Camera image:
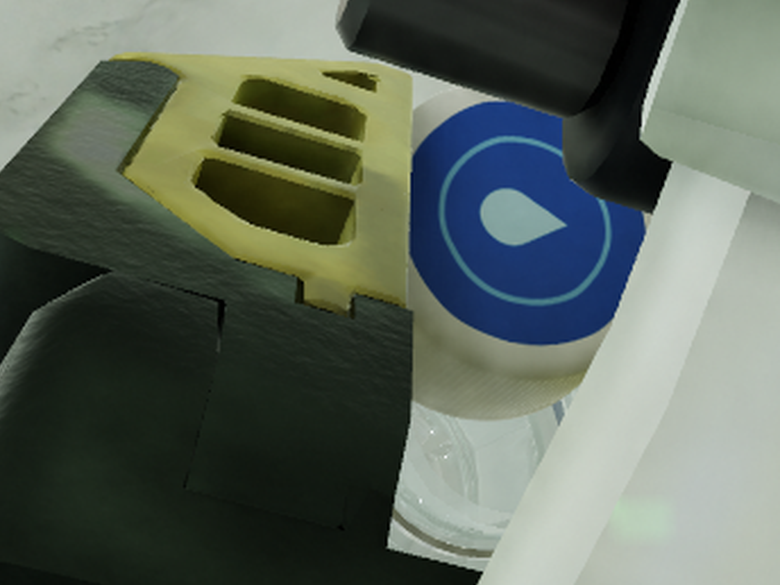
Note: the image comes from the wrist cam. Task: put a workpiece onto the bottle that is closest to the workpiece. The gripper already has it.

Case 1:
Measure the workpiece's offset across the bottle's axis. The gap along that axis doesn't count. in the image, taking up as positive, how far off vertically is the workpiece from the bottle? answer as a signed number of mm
+12 mm
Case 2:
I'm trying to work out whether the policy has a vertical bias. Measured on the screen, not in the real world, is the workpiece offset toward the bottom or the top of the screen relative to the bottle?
Top
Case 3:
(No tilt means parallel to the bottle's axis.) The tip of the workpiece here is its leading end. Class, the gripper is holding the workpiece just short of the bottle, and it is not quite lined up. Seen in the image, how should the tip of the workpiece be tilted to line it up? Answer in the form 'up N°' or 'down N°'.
up 7°
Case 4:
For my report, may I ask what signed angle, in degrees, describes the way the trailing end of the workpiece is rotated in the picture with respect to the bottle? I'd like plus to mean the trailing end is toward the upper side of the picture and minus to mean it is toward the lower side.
+7°
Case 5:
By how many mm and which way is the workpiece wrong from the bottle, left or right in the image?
6 mm left
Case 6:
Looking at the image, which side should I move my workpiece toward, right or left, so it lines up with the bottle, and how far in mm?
Right, 6 mm
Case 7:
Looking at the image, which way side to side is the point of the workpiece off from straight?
Left
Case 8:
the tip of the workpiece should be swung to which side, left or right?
right
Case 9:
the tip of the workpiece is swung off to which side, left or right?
left
